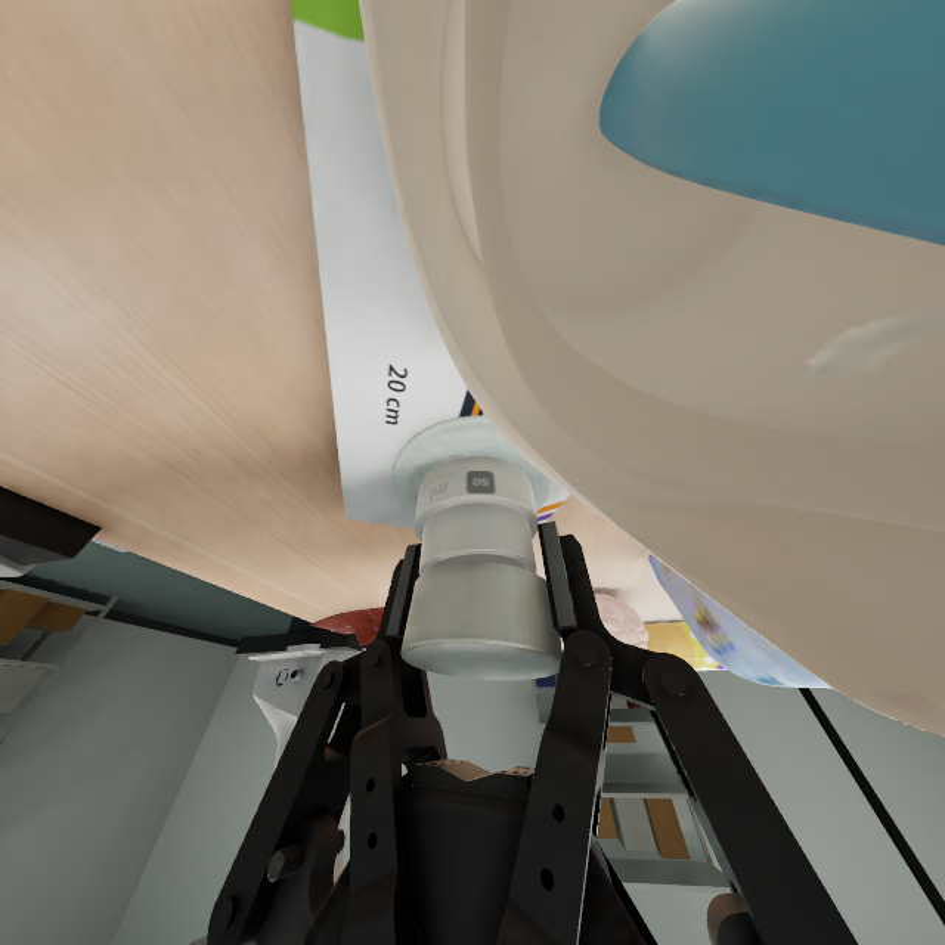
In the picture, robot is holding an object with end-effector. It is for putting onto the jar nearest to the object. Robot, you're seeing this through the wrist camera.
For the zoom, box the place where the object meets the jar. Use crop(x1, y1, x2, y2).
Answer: crop(360, 510, 560, 710)
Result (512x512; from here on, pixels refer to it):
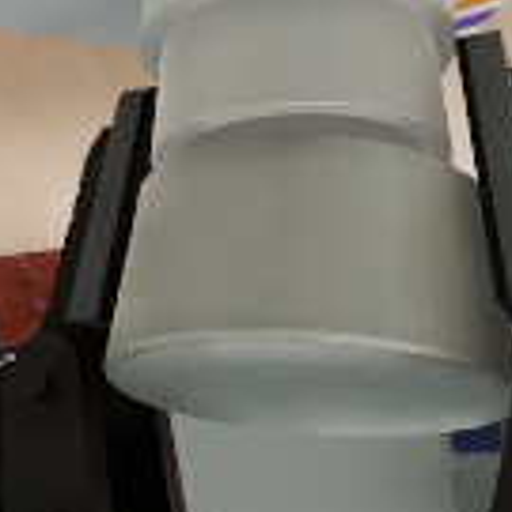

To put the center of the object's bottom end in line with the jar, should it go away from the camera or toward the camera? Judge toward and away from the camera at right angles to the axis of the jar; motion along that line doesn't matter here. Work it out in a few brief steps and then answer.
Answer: Leading end at (316, 217), jar at (302, 170)
Gap along the axis ≈ 4.1 mm
Pushed straight on, it lands at (314, 190)
Its miss has a component of 19.6 px away from the camera
Scale that way ≈ 2.41 px/mm
Offset = 19.6 / 2.41 = 8.1 mm
Final answer: toward

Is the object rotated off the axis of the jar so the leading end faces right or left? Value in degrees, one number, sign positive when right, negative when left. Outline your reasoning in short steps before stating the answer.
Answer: Leading end at (316, 217)
20 mm back along its center line: (310, 369)
If it were straight, that would be at (322, 372)
The difference has a component of 11.9 px left
At about 7.55 px/mm, that's 11.9 / 7.55 = 1.6 mm
Its tail end leans asin(1.6 / 20) = 5° that way, so its leading end points right
Final answer: 5

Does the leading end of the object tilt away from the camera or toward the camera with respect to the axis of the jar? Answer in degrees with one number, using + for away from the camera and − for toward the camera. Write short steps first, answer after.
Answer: If it were straight, the object would be seen about 73° from end-on
It's seen about 68° from end-on
Its tail end leans 73 - 68 = 5° toward the camera, so its leading end points away from the camera
Final answer: 5
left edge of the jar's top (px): (151, 175)
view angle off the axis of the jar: 69°
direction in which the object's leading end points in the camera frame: [0.06, -0.71, 0.71]
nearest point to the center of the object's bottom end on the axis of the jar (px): (303, 199)
